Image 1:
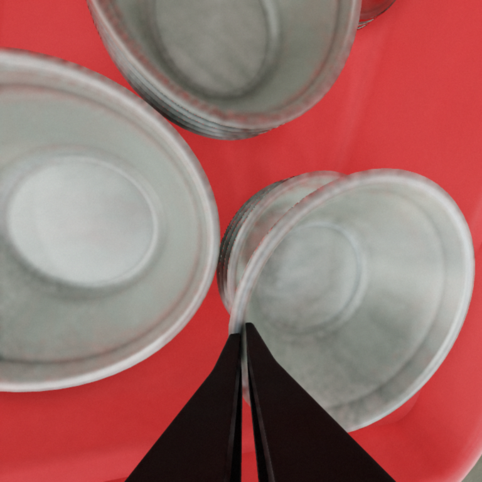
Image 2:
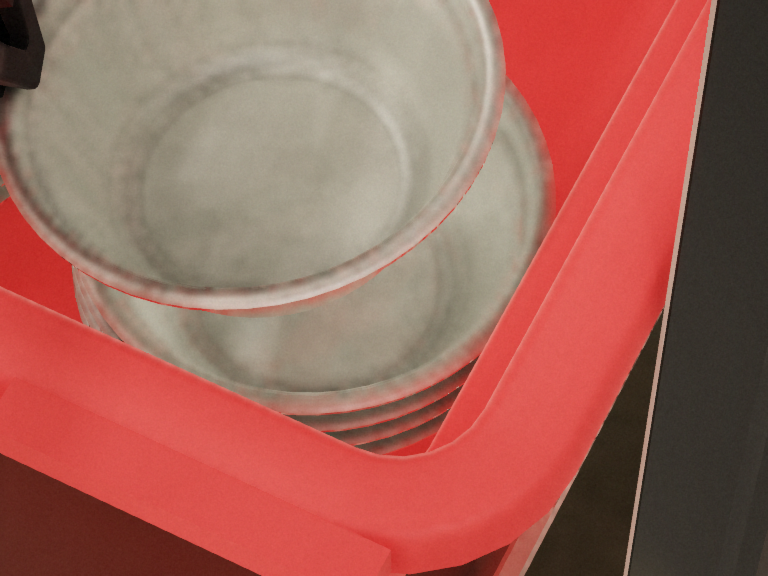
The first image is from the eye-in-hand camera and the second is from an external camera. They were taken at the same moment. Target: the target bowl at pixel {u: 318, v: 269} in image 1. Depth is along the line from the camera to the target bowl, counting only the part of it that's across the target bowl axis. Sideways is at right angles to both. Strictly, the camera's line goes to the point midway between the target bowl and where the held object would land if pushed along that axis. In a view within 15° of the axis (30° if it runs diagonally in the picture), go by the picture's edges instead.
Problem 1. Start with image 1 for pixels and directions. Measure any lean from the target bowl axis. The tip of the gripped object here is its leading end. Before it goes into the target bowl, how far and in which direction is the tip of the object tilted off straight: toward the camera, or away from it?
5° away from the camera
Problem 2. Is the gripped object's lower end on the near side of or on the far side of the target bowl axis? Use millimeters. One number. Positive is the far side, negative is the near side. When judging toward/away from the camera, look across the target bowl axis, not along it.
-8
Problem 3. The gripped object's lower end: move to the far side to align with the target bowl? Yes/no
yes
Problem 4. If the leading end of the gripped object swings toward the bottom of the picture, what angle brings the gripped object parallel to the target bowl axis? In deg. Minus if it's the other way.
2
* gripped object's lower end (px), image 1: x=310, y=278
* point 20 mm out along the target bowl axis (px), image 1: x=337, y=279
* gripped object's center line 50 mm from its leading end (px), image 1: x=362, y=313
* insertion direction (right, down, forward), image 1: [-0.35, -0.22, 0.91]
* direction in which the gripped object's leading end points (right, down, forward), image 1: [-0.26, -0.22, 0.94]
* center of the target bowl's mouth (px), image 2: x=311, y=192
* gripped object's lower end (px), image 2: x=270, y=186
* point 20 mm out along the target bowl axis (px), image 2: x=309, y=158
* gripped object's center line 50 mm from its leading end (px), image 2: x=247, y=92
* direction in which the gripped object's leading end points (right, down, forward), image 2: [0.09, 0.51, 0.86]
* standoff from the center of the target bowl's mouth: 6 mm
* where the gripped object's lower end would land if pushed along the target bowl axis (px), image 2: x=271, y=196
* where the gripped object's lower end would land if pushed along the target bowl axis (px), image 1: x=305, y=275
